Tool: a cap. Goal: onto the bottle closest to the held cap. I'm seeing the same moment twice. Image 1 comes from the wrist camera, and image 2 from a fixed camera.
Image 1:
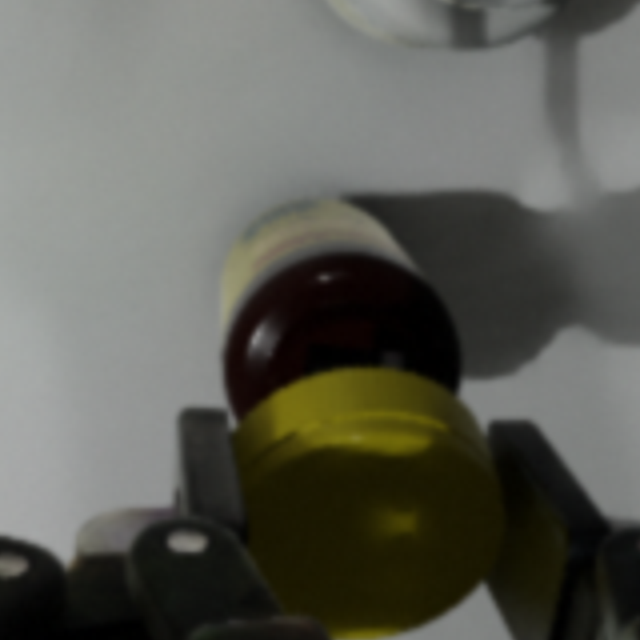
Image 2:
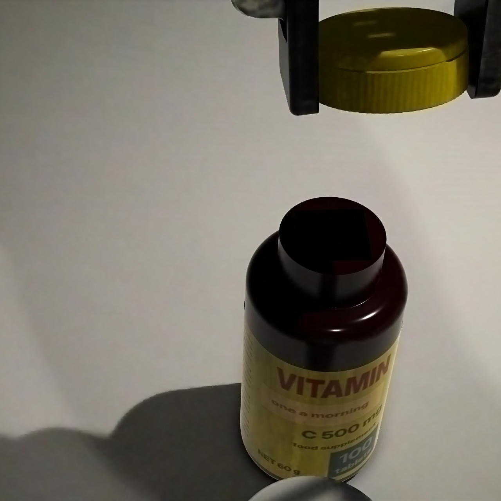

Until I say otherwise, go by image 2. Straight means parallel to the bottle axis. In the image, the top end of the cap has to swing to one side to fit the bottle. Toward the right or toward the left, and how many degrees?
Toward the right, 9°
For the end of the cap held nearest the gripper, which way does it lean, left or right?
left
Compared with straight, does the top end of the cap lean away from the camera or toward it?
away
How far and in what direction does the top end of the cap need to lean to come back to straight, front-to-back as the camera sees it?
18° toward the camera
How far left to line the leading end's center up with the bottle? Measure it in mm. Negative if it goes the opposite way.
8.9
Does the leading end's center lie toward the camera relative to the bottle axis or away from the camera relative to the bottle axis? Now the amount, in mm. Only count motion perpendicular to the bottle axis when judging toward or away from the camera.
toward, 4.4 mm
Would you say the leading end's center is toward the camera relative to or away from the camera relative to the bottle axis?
toward
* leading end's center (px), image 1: (353, 479)
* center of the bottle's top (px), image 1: (354, 401)
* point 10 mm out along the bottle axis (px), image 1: (360, 417)
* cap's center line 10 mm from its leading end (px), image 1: (362, 526)
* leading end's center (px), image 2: (386, 84)
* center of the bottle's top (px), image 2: (332, 234)
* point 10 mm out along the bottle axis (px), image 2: (335, 210)
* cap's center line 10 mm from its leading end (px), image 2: (386, 46)
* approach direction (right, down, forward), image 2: [-0.03, 0.68, 0.74]
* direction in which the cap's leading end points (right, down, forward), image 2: [0.08, 0.88, 0.48]
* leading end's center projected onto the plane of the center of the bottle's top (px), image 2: (361, 249)
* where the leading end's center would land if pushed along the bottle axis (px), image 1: (319, 365)
